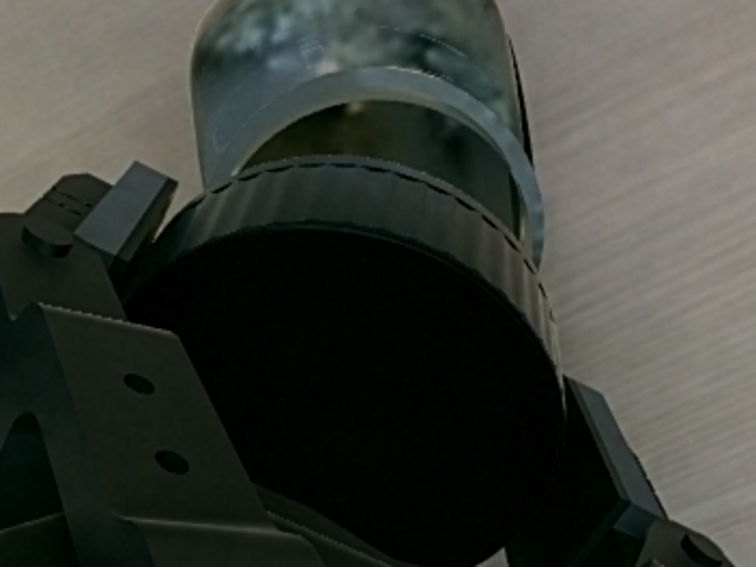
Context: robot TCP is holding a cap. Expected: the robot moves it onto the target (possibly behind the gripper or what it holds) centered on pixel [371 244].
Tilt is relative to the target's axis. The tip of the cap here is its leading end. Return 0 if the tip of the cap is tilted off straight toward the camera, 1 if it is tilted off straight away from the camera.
0
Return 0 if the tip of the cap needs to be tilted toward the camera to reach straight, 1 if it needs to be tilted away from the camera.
1
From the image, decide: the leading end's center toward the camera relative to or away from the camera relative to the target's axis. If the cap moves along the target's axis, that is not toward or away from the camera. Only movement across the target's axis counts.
Away
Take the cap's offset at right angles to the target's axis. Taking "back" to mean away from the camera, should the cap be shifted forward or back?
forward
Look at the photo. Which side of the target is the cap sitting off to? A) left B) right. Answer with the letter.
A
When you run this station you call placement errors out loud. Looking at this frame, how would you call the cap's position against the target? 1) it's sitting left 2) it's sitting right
1
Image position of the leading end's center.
[338, 356]
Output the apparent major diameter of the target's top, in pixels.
346 px
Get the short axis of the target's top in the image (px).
326 px
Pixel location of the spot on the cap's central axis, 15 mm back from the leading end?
[328, 416]
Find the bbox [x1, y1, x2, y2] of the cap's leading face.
[128, 154, 556, 514]
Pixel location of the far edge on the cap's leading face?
[353, 514]
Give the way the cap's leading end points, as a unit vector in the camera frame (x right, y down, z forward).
[0.10, -0.57, 0.82]
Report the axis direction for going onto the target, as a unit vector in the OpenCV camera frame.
[0.01, -0.47, 0.88]
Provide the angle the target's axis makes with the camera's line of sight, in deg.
20.4 degrees
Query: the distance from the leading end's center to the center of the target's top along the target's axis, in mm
36.3 mm
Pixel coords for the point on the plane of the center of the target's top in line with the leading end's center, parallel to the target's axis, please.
[336, 267]
